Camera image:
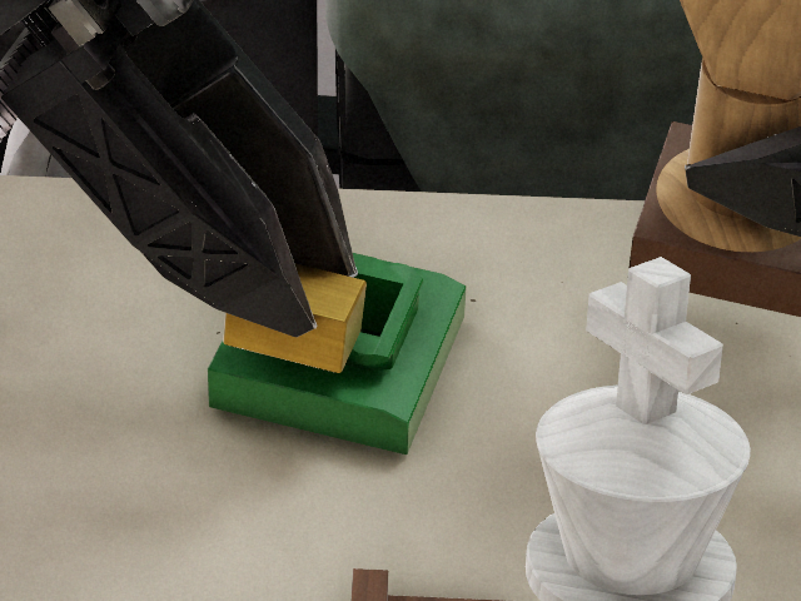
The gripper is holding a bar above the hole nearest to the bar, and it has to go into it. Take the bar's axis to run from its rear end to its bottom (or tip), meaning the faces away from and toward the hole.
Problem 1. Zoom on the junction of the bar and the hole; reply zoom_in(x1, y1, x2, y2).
zoom_in(160, 180, 490, 510)
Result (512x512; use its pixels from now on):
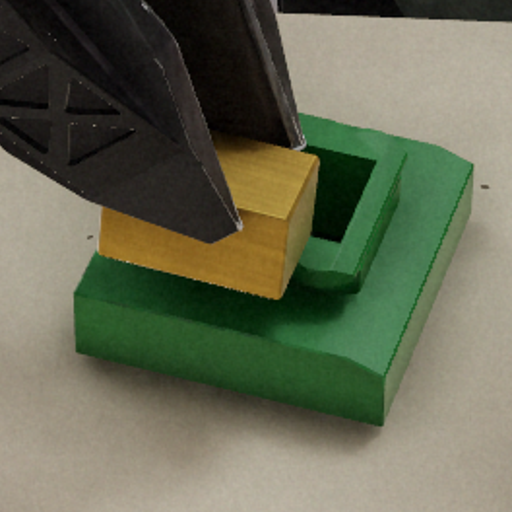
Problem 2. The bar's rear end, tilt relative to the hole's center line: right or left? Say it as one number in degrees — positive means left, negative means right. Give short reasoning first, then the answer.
Bottom at (204, 246)
10 mm back along its center line: (210, 188)
If it were straight, that would be at (204, 193)
The difference has a component of 5.7 px right
At about 7.45 px/mm, that's 5.7 / 7.45 = 0.8 mm
Its rear end leans asin(0.8 / 10) = 5° that way, so its bottom points left
Answer: -5
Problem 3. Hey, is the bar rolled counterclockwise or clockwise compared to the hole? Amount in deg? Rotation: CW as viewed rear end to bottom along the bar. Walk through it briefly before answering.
Across its bottom, its midline runs from (113, 223) to (295, 269)
Matched to the hole, that would run from (114, 222) to (295, 271)
So it's rolled about 1° counterclockwise
Answer: counterclockwise, 1°
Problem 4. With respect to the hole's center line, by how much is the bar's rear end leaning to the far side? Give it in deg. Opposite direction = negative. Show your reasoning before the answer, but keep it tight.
If it were straight, the bar would be seen about 46° from end-on
It's seen about 51° from end-on
Its rear end leans 51 - 46 = 5° to the far side, so its bottom points to the near side
Answer: 5
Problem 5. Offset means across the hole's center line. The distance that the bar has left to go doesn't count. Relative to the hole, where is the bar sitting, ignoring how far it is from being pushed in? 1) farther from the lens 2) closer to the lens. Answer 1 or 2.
2
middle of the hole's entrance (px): (265, 179)
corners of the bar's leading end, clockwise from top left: (131, 190), (311, 235), (279, 304), (95, 258)
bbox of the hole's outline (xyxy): [150, 117, 378, 244]
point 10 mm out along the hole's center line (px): (265, 127)
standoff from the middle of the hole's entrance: 2.4 mm
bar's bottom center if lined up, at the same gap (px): (265, 167)
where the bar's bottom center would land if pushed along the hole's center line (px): (204, 259)
